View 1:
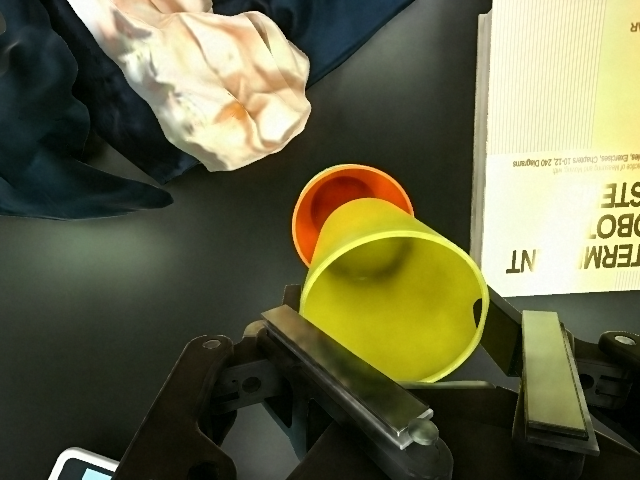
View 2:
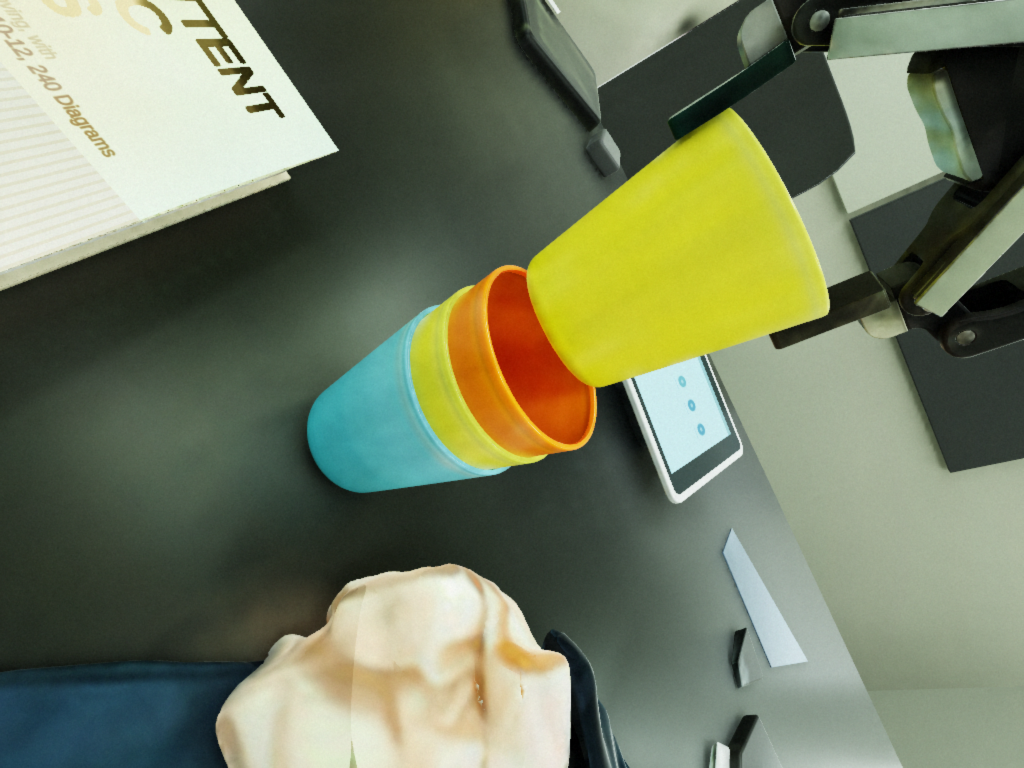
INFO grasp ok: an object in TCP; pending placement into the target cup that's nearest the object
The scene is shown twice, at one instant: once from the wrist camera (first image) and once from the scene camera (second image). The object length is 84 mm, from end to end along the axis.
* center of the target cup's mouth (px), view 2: (547, 354)

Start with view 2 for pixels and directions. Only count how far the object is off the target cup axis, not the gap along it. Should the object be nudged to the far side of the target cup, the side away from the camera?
No

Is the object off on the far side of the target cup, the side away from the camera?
Yes
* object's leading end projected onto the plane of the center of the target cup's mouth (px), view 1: (363, 237)
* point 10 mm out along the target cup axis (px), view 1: (355, 230)

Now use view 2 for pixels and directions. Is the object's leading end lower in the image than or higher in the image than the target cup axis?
higher

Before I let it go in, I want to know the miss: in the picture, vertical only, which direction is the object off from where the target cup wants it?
Up
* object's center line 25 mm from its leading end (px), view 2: (616, 296)
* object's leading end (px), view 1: (364, 240)

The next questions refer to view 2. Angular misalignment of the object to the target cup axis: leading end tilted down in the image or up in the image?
down
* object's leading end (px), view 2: (559, 327)
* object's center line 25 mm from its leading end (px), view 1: (371, 257)
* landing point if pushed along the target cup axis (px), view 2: (543, 334)
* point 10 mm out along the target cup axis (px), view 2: (568, 345)
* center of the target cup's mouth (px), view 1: (353, 227)

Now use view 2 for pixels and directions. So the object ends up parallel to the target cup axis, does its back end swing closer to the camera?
yes

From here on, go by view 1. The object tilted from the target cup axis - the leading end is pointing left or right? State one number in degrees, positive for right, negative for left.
-0.7
